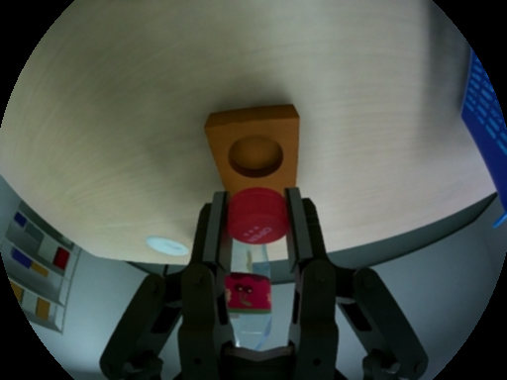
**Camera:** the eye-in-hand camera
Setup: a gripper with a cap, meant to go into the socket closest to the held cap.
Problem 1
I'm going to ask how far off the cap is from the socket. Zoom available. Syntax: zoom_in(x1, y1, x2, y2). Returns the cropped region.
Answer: zoom_in(190, 120, 330, 260)
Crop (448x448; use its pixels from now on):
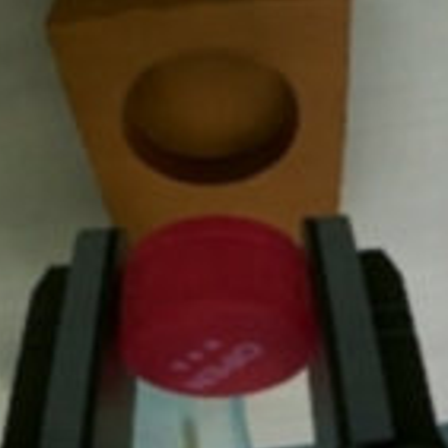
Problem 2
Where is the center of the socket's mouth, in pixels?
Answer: (210, 123)
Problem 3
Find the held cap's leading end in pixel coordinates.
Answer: (216, 276)
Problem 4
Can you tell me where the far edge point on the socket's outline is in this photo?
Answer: (212, 185)
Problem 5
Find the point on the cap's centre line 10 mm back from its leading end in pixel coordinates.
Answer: (217, 331)
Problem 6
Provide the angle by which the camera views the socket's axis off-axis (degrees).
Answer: 38.9
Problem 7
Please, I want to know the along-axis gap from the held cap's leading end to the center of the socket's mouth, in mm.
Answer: 35
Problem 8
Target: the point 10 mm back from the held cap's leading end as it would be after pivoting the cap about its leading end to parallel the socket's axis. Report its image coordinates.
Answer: (217, 331)
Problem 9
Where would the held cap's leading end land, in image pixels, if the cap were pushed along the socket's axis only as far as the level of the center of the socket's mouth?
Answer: (212, 133)
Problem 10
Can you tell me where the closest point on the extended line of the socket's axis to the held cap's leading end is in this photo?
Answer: (213, 266)
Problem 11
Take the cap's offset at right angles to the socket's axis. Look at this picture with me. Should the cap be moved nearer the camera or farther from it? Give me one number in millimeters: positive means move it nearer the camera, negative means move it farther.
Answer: +3 mm
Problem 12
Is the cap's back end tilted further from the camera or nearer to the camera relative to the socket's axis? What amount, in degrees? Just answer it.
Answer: 0.9 deg nearer
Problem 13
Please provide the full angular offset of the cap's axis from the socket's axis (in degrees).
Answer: 1.0
